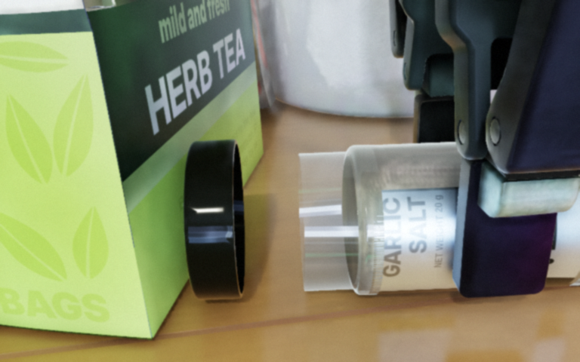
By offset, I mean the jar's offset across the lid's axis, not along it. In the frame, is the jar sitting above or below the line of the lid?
Below

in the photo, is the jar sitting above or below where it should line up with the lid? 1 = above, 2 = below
2

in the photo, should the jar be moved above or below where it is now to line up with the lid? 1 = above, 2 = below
1
